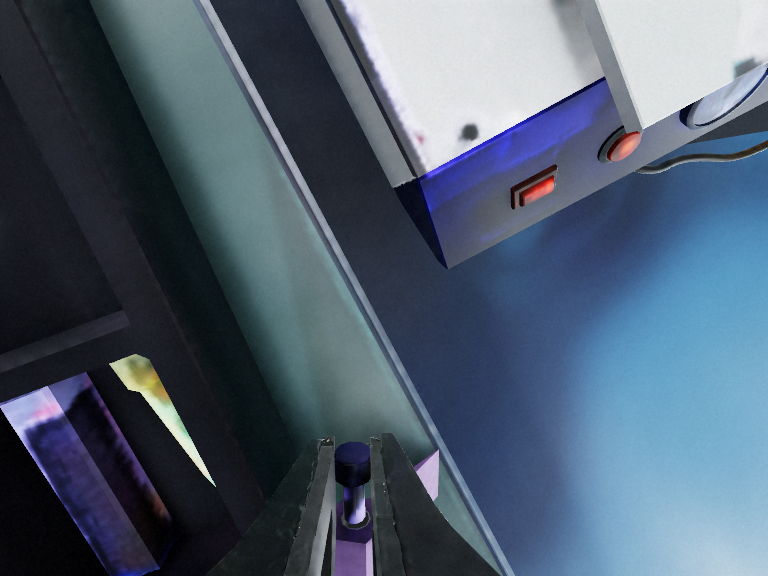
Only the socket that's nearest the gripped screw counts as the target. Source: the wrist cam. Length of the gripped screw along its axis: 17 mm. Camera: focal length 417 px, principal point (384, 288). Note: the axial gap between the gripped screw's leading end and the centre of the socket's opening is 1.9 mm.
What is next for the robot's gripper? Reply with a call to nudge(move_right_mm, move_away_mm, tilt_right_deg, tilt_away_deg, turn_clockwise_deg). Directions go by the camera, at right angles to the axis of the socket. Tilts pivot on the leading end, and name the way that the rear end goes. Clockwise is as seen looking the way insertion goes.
nudge(0.3, 1.9, 0, 0, 0)
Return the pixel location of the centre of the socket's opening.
(355, 518)
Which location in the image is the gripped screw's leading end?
(354, 517)
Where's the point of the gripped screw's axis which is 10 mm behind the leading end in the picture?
(353, 479)
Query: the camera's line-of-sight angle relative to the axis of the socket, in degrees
48.9°
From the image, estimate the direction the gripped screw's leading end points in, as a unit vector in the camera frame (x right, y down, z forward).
[0.01, 0.98, 0.22]
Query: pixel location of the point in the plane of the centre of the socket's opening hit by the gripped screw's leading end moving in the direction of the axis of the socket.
(354, 524)
